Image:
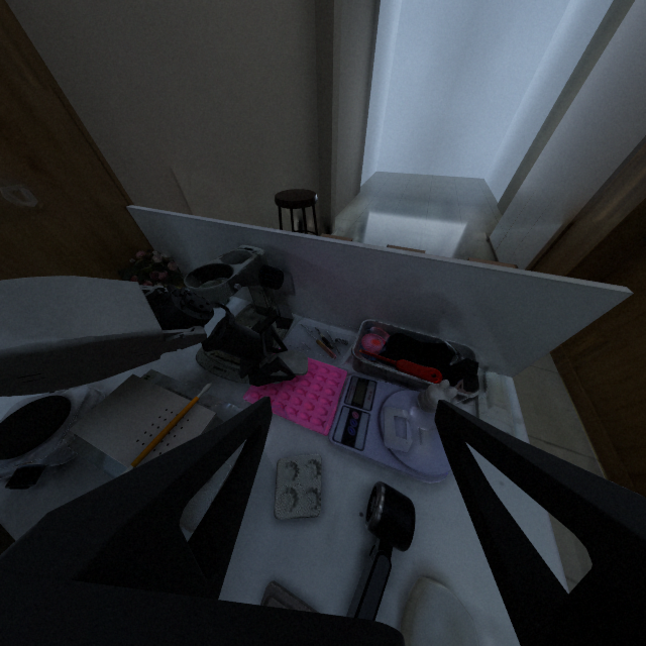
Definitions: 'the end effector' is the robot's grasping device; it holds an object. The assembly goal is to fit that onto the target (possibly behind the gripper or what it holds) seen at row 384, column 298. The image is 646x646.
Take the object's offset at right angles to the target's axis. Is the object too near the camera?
No
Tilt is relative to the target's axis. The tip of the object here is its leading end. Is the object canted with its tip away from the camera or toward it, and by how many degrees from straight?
Tip toward the camera, 9°
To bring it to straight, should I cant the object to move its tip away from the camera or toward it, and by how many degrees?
Tip away from the camera, 9°
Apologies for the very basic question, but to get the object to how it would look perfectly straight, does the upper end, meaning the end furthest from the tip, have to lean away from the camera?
No
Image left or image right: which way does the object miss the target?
Image left
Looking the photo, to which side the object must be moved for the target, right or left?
Right
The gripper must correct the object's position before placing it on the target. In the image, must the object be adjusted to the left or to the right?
To the right
